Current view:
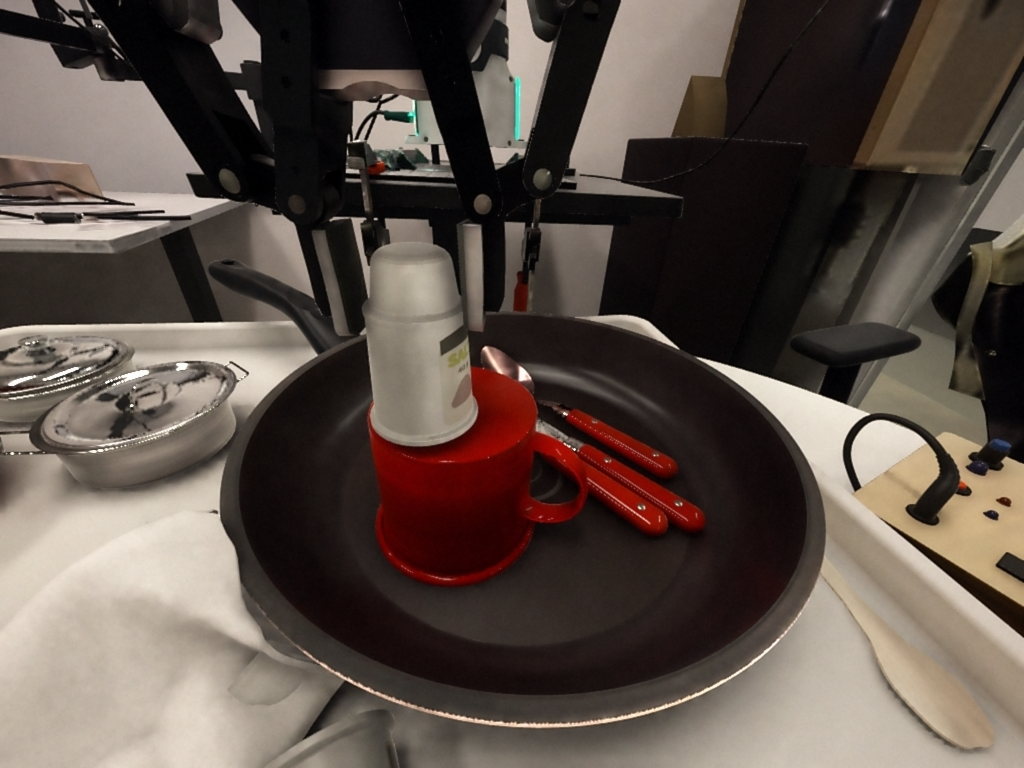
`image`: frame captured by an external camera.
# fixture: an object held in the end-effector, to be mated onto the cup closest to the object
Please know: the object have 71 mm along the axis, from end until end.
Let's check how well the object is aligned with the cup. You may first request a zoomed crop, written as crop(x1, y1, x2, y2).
crop(120, 160, 590, 630)
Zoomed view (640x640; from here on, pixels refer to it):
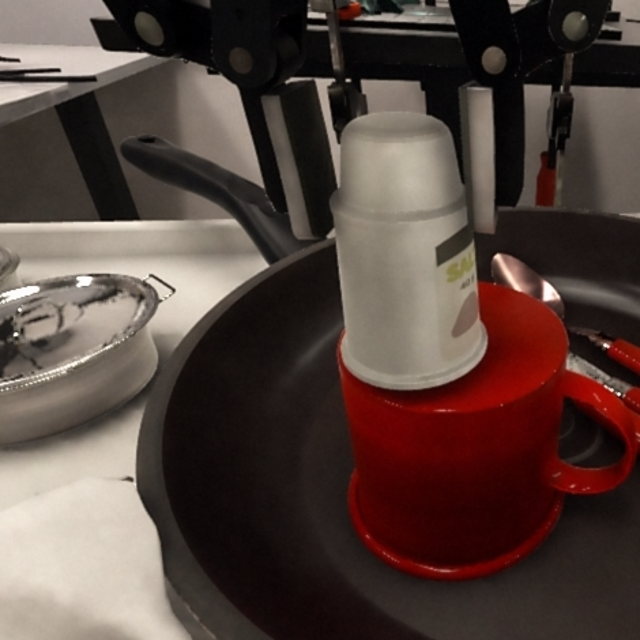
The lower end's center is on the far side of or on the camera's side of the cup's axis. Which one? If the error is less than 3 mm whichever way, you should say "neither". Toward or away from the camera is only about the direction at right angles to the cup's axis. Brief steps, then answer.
Lower end at (416, 343), cup at (456, 334)
Gap along the axis ≈ 5.4 mm
Pushed straight on, it lands at (417, 356)
Its miss has a component of 20.1 px towards the camera
Scale that way ≈ 1.68 px/mm
Offset = 20.1 / 1.68 = 12.0 mm
Answer: camera's side
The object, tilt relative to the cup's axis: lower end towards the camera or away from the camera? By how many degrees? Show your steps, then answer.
Lower end at (416, 343)
50 mm back along its center line: (403, 199)
If it were straight, that would be at (403, 198)
The difference has a component of 0.6 px towards the camera
At about 1.26 px/mm, that's 0.6 / 1.26 = 0.5 mm
Its upper end leans asin(0.5 / 50) = 1° that way, so its lower end points away from the camera
Answer: 1° away
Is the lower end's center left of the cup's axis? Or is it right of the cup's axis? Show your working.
Lower end at (416, 343), cup at (456, 334)
Gap along the axis ≈ 5.4 mm
Pushed straight on, it lands at (417, 356)
Its miss has a component of 40.0 px left
Scale that way ≈ 2.93 px/mm
Offset = 40.0 / 2.93 = 13.7 mm
Answer: left
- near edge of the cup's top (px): (465, 412)
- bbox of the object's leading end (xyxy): [341, 306, 487, 390]
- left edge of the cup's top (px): (337, 342)
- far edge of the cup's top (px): (449, 279)
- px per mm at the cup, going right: 2.8
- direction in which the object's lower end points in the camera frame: [-0.04, 0.85, 0.53]
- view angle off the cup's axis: 55°
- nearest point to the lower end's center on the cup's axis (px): (455, 321)
